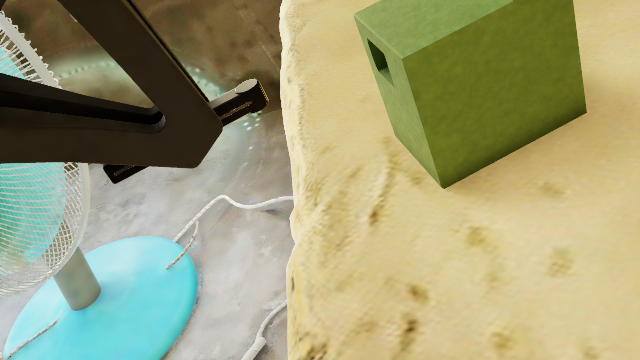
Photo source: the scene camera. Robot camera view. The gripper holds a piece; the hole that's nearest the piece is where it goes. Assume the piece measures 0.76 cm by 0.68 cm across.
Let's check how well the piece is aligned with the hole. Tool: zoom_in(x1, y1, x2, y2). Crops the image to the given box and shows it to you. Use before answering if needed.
zoom_in(170, 0, 480, 310)
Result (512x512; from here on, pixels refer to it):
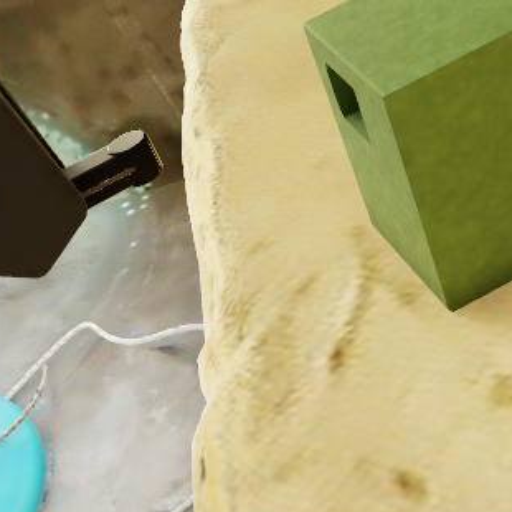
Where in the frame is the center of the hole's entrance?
(347,102)
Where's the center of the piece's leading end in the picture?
(154,147)
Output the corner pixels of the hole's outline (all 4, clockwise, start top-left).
(323,60), (353,88), (372,146), (342,116)
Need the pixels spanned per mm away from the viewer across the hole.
1.3
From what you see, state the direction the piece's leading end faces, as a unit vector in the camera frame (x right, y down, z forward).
[0.88, -0.48, 0.07]
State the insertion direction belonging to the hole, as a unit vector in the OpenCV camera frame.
[0.88, -0.47, 0.07]
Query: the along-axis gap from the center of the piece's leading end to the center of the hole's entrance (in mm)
32 mm
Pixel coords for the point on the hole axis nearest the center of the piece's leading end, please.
(176,191)
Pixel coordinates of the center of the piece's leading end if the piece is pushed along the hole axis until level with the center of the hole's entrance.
(327,58)
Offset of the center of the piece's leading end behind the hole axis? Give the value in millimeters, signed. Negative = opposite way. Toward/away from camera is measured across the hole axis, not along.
-1
